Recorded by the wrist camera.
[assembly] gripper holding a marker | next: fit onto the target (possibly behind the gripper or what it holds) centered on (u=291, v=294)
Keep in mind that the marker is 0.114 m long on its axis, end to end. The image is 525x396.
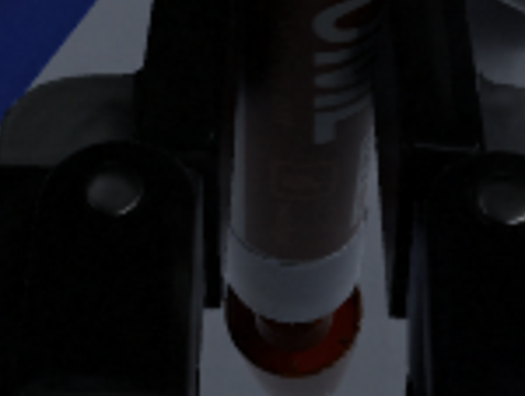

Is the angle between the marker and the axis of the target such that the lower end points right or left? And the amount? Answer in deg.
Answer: left, 4.5 degrees
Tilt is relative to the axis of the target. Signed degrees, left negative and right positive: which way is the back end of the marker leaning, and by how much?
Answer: +4.5°
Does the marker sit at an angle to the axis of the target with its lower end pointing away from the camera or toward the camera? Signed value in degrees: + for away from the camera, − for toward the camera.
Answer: -5.2
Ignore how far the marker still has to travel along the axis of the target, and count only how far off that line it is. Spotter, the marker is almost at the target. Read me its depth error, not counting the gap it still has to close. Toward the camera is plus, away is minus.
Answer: -2.7 mm
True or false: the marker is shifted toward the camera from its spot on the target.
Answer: False
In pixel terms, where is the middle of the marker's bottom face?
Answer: (291, 258)
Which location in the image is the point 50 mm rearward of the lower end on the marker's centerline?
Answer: (304, 47)
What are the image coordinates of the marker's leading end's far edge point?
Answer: (283, 196)
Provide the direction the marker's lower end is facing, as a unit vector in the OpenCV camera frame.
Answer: [0.02, 0.65, 0.76]
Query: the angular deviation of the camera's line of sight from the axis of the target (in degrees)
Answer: 18.7 degrees
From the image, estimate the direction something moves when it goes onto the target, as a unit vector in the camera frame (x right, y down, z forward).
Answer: [0.10, 0.57, 0.82]
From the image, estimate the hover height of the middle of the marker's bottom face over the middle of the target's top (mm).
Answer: 6.1 mm
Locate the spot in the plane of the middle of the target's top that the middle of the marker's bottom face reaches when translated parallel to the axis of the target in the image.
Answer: (293, 274)
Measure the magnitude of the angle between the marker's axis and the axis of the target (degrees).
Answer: 6.9 degrees
